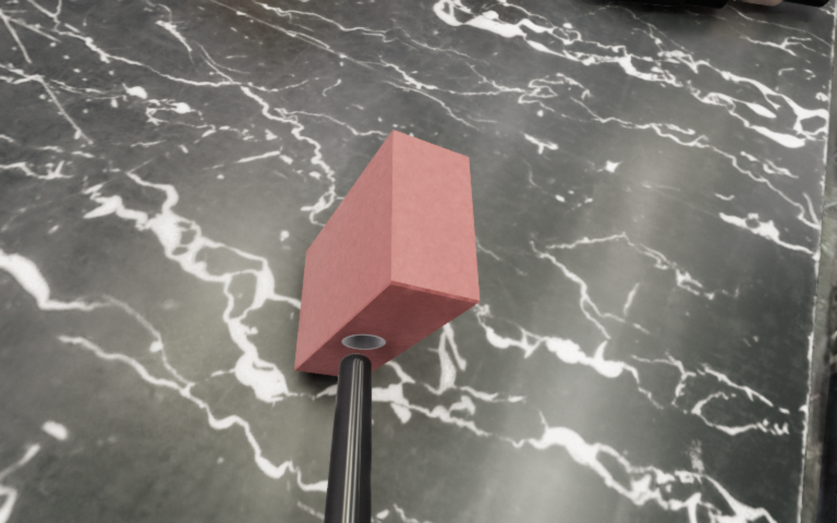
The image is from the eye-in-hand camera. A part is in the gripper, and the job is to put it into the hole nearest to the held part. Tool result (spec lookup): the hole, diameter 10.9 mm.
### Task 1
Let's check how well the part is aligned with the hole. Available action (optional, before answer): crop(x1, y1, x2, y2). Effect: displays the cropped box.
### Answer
crop(240, 260, 440, 460)
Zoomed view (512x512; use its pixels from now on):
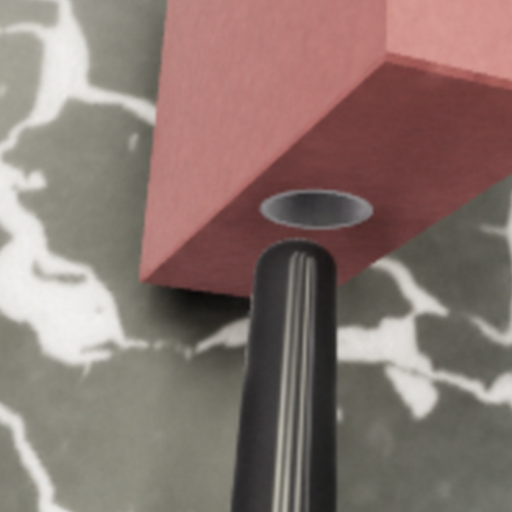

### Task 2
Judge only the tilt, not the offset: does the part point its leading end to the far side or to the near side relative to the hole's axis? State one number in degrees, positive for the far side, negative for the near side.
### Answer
7

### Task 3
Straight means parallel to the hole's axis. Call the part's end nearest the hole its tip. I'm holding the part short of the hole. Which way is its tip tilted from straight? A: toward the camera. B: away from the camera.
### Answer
B

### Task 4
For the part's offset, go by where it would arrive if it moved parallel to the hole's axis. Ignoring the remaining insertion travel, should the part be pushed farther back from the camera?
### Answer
Yes.

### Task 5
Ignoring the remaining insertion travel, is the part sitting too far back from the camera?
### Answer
No.

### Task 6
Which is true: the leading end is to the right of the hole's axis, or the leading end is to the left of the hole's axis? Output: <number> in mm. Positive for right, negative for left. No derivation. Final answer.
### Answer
-2.0

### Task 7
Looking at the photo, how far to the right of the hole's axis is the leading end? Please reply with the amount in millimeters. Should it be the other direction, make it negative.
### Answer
-2.0
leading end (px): (297, 243)
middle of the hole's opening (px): (316, 210)
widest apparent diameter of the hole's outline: 98 px
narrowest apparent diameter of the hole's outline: 34 px
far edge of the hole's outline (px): (315, 226)
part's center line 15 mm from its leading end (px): (291, 377)
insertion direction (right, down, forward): [-0.01, -0.88, 0.48]
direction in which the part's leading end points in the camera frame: [-0.03, -0.81, 0.59]
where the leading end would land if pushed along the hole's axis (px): (299, 202)
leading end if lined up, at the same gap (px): (315, 250)
